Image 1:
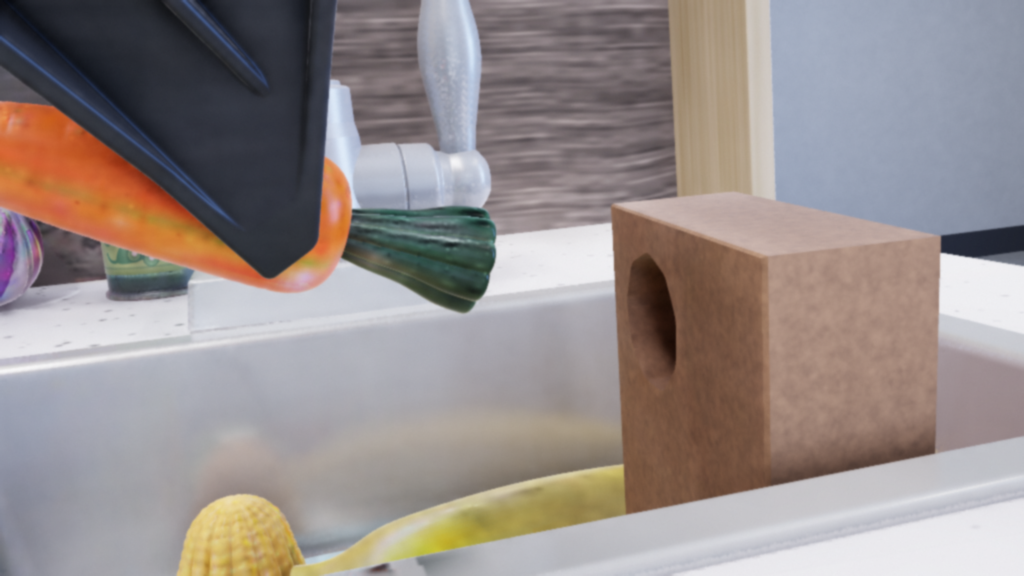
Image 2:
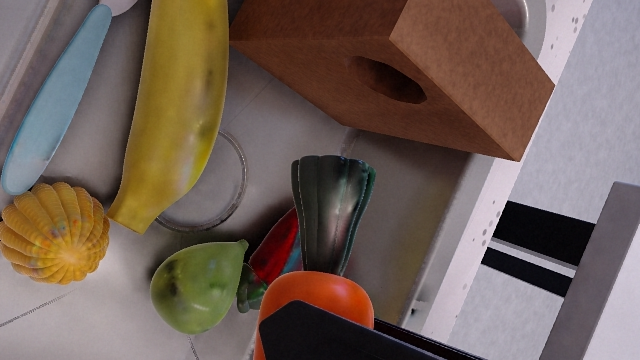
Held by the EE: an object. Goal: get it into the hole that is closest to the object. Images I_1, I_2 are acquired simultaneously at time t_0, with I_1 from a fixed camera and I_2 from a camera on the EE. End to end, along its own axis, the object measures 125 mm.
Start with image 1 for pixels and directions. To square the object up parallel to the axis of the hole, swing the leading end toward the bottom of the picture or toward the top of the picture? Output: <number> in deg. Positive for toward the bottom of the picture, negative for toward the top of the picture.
-18

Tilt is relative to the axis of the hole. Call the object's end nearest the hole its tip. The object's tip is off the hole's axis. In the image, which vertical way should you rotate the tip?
Up

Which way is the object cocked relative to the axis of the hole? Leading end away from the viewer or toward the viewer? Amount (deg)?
away, 12°

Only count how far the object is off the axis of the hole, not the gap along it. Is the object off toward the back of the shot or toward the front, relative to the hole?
Toward the back

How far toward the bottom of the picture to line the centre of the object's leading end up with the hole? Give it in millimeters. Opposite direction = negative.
17

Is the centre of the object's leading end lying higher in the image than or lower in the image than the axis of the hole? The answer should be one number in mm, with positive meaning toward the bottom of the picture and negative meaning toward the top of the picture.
-17

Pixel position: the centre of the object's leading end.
[477, 262]

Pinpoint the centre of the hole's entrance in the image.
[650, 321]

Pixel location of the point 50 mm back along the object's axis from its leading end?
[245, 208]

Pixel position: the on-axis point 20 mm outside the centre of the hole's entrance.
[559, 333]

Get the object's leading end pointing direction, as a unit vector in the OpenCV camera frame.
[0.91, 0.20, 0.37]

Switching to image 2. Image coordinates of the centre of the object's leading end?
[334, 164]

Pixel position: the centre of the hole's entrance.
[384, 81]

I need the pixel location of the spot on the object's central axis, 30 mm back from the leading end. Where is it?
[319, 273]

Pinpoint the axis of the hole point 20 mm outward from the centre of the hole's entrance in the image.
[356, 136]

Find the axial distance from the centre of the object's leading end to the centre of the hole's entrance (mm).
34 mm

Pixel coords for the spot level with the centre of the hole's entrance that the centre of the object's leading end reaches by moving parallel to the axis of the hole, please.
[388, 57]

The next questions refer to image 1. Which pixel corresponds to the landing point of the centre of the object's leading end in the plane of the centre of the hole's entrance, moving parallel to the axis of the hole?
[625, 246]

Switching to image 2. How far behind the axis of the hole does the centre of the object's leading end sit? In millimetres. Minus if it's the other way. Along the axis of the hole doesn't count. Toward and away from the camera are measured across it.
-20

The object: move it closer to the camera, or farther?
Farther
